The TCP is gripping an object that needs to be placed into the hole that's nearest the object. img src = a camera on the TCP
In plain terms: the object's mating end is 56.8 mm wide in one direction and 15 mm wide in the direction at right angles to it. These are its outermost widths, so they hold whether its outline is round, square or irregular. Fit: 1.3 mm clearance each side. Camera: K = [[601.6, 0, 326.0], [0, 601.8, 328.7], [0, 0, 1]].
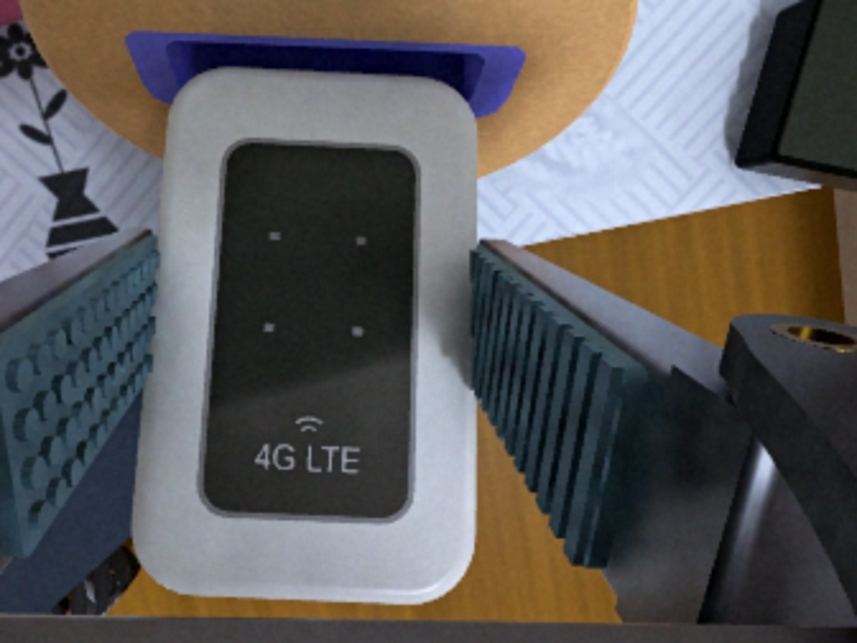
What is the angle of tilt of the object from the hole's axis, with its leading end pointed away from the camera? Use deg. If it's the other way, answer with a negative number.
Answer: -5

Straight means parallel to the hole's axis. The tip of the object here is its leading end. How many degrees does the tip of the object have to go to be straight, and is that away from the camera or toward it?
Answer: 5°, away from the camera

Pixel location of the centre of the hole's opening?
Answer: (324, 78)

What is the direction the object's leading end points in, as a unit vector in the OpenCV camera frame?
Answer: [0.04, -0.99, 0.16]

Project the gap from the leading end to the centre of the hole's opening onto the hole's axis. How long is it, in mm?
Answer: 2.2 mm

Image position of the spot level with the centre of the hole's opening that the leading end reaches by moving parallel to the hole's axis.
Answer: (325, 77)

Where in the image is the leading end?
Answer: (325, 87)

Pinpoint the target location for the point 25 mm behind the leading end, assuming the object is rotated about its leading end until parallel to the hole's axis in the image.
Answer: (319, 205)

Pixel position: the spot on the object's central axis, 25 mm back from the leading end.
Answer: (319, 210)

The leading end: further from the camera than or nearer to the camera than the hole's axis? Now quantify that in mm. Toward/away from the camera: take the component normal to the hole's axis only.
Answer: Nearer, 0.3 mm

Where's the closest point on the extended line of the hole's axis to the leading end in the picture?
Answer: (324, 88)

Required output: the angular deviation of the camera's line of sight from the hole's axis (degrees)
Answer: 53°

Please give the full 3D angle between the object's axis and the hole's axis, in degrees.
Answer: 5°
